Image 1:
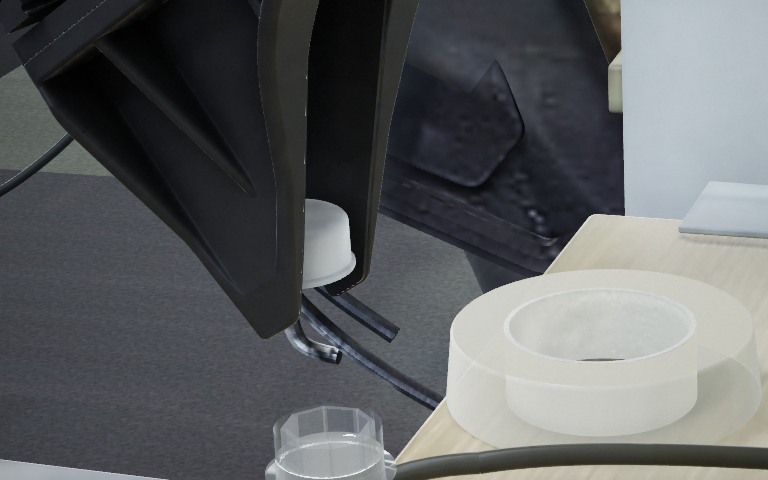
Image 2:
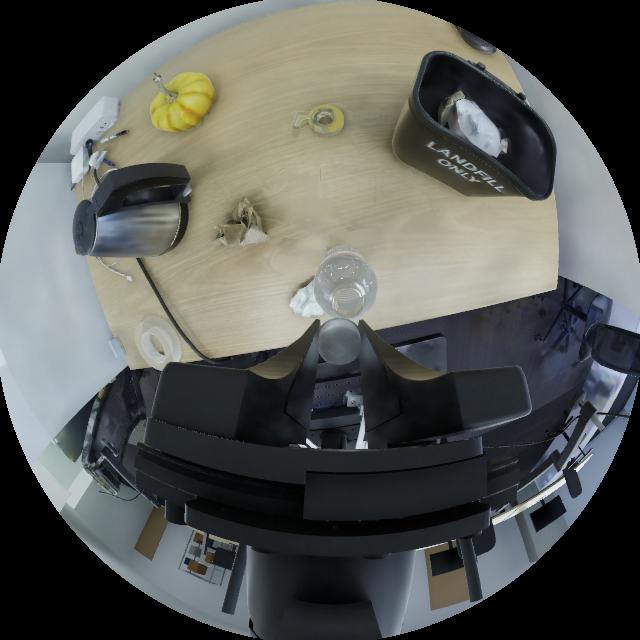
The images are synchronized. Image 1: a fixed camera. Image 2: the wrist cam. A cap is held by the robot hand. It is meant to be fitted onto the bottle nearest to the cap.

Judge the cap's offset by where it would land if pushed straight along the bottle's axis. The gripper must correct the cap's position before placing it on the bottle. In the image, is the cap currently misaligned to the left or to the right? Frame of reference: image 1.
To the left
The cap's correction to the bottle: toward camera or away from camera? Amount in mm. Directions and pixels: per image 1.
Toward camera, 12.1 mm.
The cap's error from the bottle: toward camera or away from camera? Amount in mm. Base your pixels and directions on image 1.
Away from camera, 12.1 mm.
